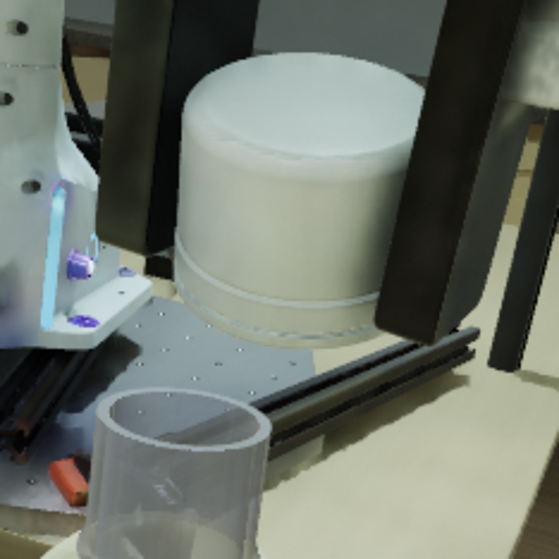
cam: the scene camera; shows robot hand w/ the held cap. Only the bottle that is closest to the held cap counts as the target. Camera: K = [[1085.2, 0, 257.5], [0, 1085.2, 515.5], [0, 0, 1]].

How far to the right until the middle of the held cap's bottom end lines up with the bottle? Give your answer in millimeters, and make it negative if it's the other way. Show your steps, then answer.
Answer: Leading end at [298, 279], bottle at [185, 416]
Gap along the axis ≈ 22.9 mm
Pushed straight on, it lands at [273, 445]
Its miss has a component of 90.5 px to the right
Scale that way ≈ 7.21 px/mm
Offset = 90.5 / 7.21 = 12.6 mm
=> -12.6
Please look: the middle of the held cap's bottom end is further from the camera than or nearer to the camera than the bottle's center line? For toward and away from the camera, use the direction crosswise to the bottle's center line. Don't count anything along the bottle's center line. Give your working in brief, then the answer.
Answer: Leading end at [298, 279], bottle at [185, 416]
Gap along the axis ≈ 22.9 mm
Pushed straight on, it lands at [273, 445]
Its miss has a component of 16.6 px nearer to the camera
Scale that way ≈ 2.57 px/mm
Offset = 16.6 / 2.57 = 6.5 mm
=> nearer
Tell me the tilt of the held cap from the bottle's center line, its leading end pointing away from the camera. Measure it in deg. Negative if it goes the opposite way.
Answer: 20
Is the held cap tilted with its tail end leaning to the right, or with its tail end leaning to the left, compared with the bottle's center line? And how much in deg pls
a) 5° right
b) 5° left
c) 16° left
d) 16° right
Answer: b
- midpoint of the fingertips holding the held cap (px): [287, 276]
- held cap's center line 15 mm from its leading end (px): [307, 170]
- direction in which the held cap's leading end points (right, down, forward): [-0.04, 0.70, 0.71]
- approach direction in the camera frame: [-0.14, 0.90, 0.42]
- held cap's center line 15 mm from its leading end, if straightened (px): [317, 157]
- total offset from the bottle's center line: 14.1 mm
